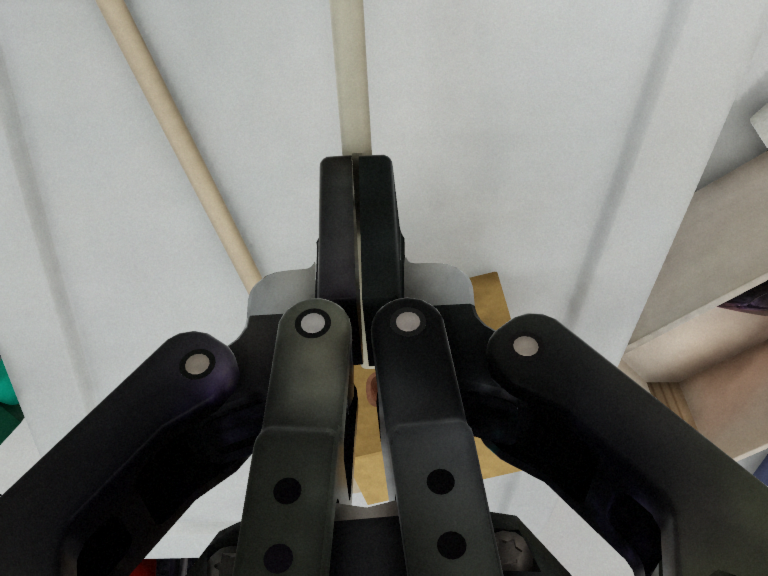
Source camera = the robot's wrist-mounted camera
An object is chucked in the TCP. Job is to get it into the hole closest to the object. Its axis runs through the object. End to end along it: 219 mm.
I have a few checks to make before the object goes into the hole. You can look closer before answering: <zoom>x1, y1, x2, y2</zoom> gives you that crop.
<zoom>300, 310, 480, 490</zoom>
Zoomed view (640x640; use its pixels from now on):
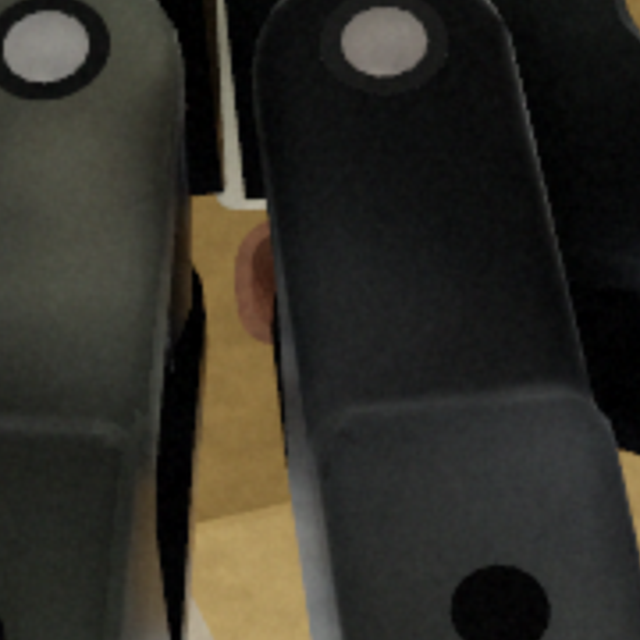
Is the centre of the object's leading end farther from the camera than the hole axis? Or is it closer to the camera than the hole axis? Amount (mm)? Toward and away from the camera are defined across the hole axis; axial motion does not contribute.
Closer, 8 mm
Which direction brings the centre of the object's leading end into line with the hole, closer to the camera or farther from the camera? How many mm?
Farther, 8 mm
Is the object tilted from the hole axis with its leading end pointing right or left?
Left
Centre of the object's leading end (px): [255, 178]
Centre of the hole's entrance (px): [315, 273]
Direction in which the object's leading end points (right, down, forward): [0.03, 0.70, 0.72]
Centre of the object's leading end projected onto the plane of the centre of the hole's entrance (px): [323, 352]
